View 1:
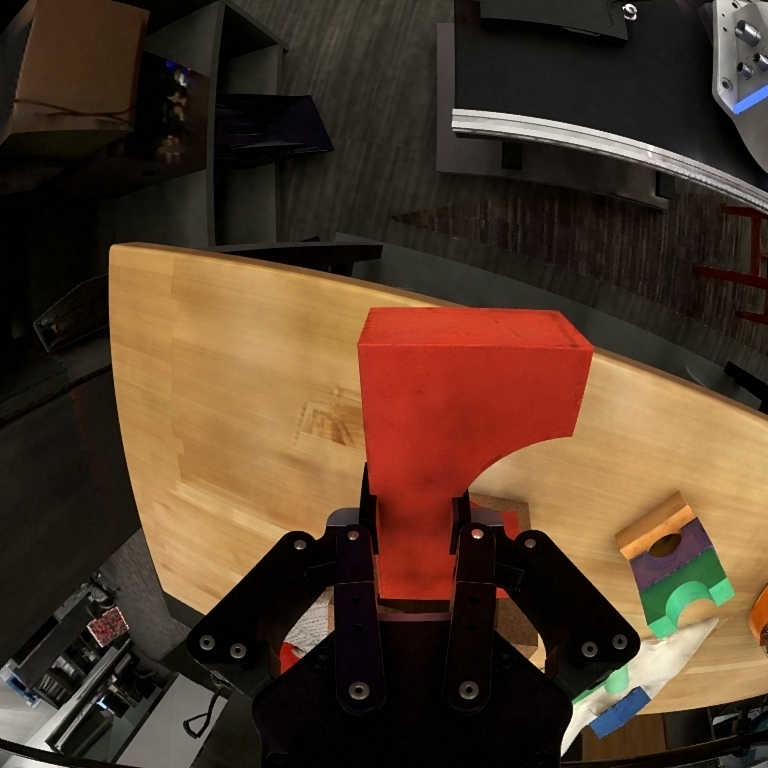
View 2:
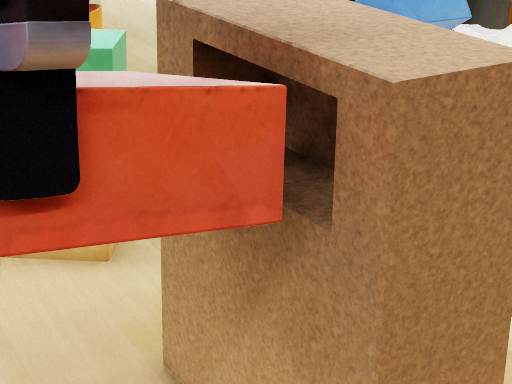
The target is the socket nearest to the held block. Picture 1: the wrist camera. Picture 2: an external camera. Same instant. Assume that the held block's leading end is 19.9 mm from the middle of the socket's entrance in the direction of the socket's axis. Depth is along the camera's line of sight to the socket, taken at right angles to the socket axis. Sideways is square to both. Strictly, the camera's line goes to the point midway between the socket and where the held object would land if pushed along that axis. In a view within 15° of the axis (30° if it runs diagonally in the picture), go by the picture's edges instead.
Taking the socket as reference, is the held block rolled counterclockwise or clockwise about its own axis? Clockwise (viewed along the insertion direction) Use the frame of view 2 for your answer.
counterclockwise

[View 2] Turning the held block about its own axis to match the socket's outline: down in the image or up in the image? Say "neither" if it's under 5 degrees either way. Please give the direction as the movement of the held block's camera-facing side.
down

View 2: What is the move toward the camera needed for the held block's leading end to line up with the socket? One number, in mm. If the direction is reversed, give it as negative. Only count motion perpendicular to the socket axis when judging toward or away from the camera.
+0.2

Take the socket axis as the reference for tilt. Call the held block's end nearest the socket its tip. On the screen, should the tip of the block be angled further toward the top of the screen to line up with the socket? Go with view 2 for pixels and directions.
Yes

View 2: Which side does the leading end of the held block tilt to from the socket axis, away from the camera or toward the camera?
away

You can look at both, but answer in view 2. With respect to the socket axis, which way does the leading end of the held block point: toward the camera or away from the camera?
away
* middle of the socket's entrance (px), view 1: (439, 593)
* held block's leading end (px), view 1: (446, 573)
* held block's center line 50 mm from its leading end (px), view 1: (454, 519)
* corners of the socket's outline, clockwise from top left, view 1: (386, 557), (499, 581), (497, 629), (370, 602)
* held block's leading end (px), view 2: (198, 140)
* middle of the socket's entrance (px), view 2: (257, 128)
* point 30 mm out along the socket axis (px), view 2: (167, 145)
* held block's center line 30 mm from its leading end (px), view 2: (109, 145)
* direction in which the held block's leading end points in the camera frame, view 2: [0.76, -0.07, 0.64]
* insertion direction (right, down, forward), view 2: [0.84, -0.19, 0.51]
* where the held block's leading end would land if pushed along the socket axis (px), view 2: (257, 129)
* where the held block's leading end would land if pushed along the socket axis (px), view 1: (439, 593)
